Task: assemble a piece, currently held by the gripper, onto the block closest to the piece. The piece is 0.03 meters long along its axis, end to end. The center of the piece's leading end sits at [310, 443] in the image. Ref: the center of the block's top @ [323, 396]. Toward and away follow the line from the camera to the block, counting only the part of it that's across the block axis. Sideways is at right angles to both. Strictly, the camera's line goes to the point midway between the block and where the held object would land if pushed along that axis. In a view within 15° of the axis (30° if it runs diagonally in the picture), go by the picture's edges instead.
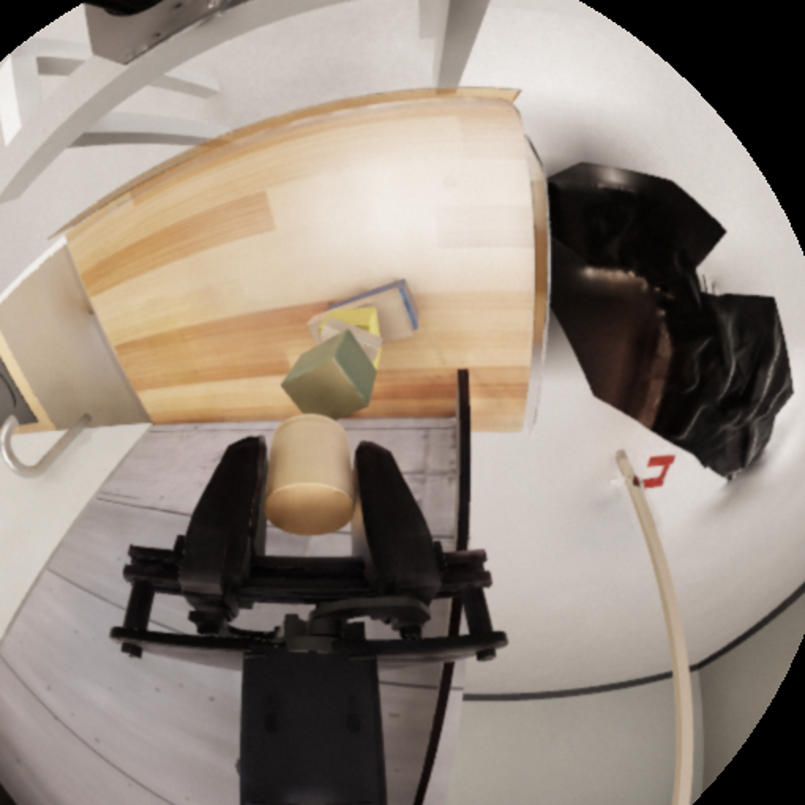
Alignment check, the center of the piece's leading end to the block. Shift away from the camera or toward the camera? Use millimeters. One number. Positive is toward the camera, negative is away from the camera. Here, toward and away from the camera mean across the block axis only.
-1.6
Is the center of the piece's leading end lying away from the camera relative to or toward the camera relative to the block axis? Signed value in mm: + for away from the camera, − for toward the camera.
-1.6
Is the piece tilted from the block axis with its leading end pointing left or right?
left
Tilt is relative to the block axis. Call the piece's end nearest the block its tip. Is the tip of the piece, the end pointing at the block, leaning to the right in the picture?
No
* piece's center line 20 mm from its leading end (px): [309, 486]
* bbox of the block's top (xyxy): [278, 356, 369, 429]
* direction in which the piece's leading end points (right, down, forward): [-0.03, -0.70, 0.71]
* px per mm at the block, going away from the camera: 1.9
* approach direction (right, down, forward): [0.23, -0.65, 0.72]
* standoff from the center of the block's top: 30.8 mm
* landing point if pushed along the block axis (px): [330, 396]
